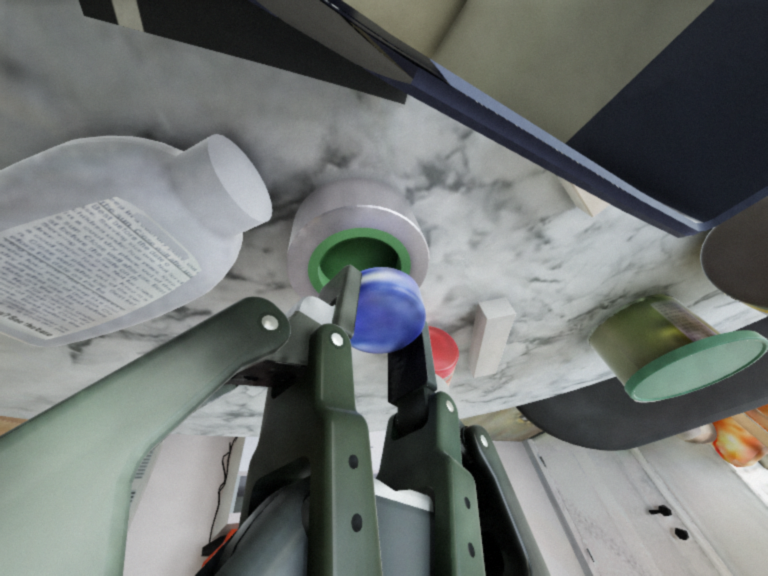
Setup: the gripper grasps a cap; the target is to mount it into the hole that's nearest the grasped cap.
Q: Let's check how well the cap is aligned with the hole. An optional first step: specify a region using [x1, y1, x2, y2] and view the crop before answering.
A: [260, 150, 450, 340]
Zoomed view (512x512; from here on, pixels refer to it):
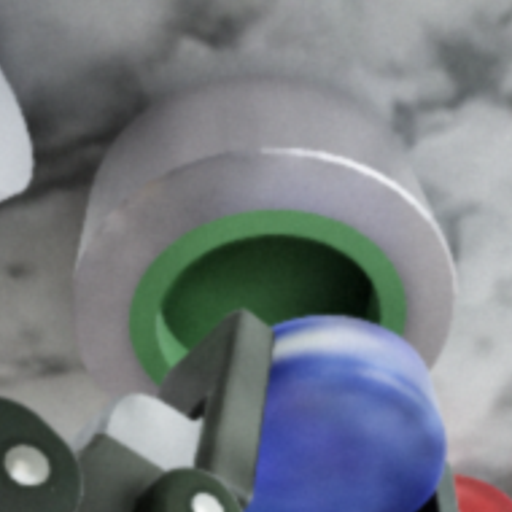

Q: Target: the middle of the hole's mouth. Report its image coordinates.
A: (271, 329)

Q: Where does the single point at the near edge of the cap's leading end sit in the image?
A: (311, 312)

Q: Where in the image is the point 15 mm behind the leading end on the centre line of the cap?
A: (328, 466)

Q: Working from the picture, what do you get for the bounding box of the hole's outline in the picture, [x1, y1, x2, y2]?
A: [157, 234, 381, 406]

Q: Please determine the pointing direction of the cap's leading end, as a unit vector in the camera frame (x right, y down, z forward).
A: [-0.06, -0.56, 0.83]

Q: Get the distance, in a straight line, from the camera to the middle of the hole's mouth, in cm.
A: 13.8 cm

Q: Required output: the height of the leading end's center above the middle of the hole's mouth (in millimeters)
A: 19.7 mm

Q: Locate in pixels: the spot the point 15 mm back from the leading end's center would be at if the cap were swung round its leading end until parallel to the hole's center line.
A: (335, 476)

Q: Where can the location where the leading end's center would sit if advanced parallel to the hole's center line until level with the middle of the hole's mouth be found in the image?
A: (309, 336)

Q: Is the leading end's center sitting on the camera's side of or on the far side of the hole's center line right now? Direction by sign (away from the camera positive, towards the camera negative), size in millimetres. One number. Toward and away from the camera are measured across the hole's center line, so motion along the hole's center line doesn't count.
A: 3.4

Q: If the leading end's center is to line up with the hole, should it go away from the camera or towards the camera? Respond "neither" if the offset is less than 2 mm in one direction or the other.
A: towards

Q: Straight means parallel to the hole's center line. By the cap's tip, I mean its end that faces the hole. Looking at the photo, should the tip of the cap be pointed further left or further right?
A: It should be pointed further left.

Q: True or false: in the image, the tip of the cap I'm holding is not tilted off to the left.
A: True

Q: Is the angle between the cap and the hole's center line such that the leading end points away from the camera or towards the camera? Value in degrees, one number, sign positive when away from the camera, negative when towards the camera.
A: 9

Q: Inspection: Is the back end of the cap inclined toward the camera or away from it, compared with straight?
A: The back end is inclined 9° toward the camera.
